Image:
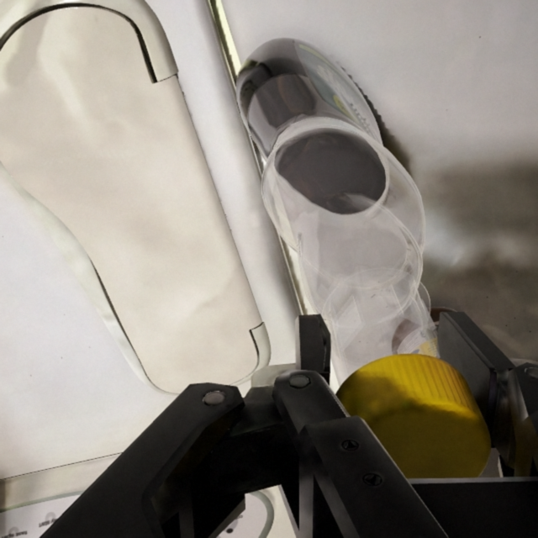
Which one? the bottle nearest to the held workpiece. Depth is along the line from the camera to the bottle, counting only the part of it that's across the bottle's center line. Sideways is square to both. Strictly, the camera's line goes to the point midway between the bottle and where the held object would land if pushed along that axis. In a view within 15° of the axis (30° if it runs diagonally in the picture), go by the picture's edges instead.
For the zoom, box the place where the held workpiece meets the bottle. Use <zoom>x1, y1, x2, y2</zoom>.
<zoom>230, 230, 490, 490</zoom>
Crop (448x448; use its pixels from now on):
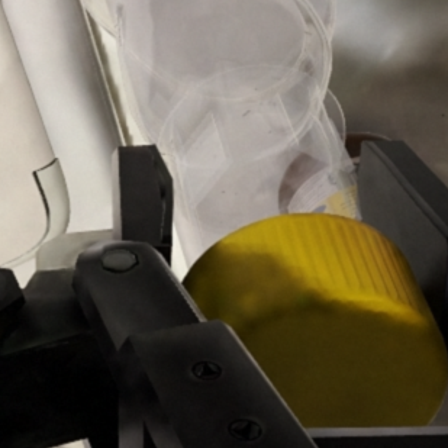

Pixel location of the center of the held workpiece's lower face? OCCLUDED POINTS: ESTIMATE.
[293, 306]

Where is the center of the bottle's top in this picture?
[274, 213]

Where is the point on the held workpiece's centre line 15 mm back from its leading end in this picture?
[317, 386]

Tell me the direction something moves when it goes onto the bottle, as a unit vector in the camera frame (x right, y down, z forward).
[-0.05, -0.54, 0.84]

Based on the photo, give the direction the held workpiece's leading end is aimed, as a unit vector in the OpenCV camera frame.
[-0.01, -0.48, 0.87]

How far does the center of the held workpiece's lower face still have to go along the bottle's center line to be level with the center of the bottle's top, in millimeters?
19.5 mm

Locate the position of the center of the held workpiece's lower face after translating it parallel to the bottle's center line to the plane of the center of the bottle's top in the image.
[263, 216]

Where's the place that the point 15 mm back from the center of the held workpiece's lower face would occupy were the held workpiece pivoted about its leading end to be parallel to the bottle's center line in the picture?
[320, 391]

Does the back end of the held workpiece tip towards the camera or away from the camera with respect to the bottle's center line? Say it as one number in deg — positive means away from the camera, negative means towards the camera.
-4
